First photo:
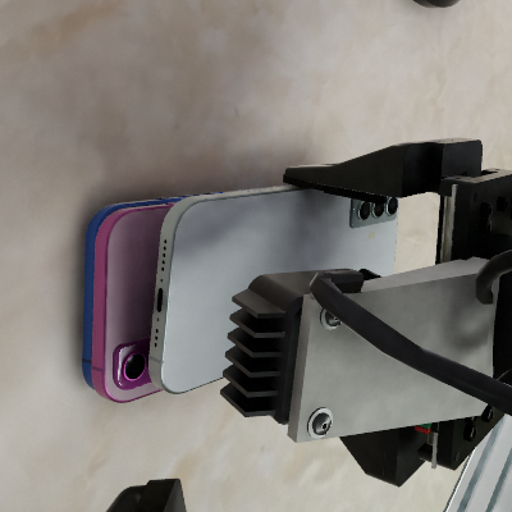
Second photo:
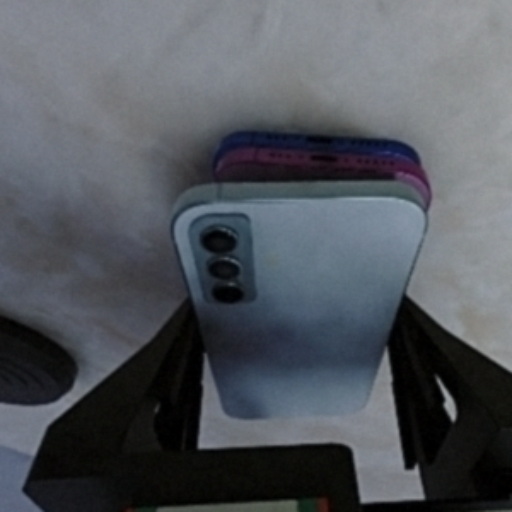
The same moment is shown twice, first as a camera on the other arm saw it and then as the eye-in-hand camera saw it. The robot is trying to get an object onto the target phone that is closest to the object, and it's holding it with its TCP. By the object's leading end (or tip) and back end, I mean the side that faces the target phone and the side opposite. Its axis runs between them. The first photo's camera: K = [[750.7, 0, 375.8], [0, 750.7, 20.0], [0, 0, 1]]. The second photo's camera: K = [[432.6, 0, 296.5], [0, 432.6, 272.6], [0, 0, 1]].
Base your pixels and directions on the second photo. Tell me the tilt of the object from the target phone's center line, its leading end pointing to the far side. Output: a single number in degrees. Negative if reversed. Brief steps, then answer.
If it were straight, the object would be seen about 58° from end-on
It's seen about 58° from end-on
Its back end leans 58 - 58 = 0°
Answer: 0
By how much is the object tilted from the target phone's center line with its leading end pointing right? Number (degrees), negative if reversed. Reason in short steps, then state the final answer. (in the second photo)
Leading end at [296, 328]
10 mm back along its center line: [297, 351]
If it were straight, that would be at [293, 351]
The difference has a component of 3.5 px right
At about 2.61 px/mm, that's 3.5 / 2.61 = 1.3 mm
Its back end leans asin(1.3 / 10) = 7° that way, so its leading end points left
Answer: -7
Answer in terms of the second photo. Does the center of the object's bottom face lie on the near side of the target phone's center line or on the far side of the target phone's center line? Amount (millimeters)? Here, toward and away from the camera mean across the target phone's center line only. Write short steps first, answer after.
The second photo: leading end at [296, 328], target phone at [311, 305]
The first photo: leading end at [289, 265], target phone at [249, 277]
Let g be the gap along the axis, d the offset away from the second photo's camera, and s the offset to the right in the second photo
s ≈ -5.6 mm
In the second photo it looks 9.8 mm out along the axis: 0.82 g + 0.57 d + 0.01 s = 9.8
In the first photo it looks 16.7 mm out along the axis: 0.7 g - 0.69 d + 0.16 s = 16.7
Solving: g = 17.4 mm, d = -7.8 mm
Answer: Near side, 7.8 mm
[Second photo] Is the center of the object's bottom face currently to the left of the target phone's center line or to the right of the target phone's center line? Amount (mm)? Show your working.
Leading end at [296, 328], target phone at [311, 305]
Gap along the axis ≈ 17.4 mm
Pushed straight on, it lands at [299, 293]
Its miss has a component of 12.9 px left
Scale that way ≈ 2.33 px/mm
Offset = 12.9 / 2.33 = 5.5 mm
Answer: Left, 5.5 mm
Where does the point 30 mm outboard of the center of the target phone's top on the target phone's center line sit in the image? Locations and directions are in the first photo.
[298, 283]
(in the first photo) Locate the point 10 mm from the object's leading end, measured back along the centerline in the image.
[306, 270]
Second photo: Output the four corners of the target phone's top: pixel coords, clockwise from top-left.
[205, 158], [441, 174], [369, 385], [243, 374]
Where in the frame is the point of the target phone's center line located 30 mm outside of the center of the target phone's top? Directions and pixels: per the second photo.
[306, 368]
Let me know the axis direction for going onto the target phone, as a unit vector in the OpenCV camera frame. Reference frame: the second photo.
[0.09, -0.77, 0.63]
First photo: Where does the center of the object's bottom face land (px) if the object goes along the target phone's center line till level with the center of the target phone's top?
[261, 262]
